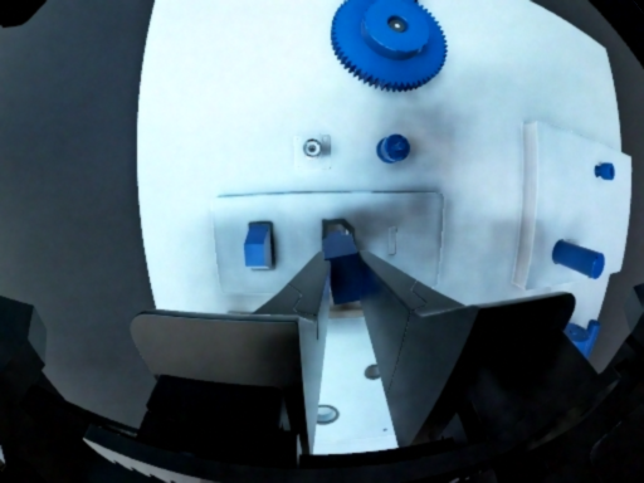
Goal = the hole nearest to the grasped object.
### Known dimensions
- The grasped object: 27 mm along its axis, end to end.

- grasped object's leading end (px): [339, 247]
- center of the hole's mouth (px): [338, 243]
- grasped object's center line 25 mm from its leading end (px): [344, 278]
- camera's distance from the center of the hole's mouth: 13.1 cm
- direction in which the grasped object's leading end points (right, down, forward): [-0.03, -0.44, 0.90]

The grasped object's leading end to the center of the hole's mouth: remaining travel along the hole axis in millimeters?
Unclear when looking along the axis: about 2 to 16 mm. A side view would settle it.
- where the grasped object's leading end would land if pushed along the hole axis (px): [337, 242]

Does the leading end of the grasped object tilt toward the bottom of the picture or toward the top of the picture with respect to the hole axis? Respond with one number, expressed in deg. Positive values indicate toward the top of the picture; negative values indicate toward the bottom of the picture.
13

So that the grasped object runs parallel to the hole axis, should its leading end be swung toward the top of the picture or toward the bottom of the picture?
down

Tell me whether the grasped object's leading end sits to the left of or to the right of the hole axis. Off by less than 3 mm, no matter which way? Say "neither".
neither

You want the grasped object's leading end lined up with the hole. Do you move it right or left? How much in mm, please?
0 mm

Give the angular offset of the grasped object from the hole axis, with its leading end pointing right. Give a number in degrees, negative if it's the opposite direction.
0

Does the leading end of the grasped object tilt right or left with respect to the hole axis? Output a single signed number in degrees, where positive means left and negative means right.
0
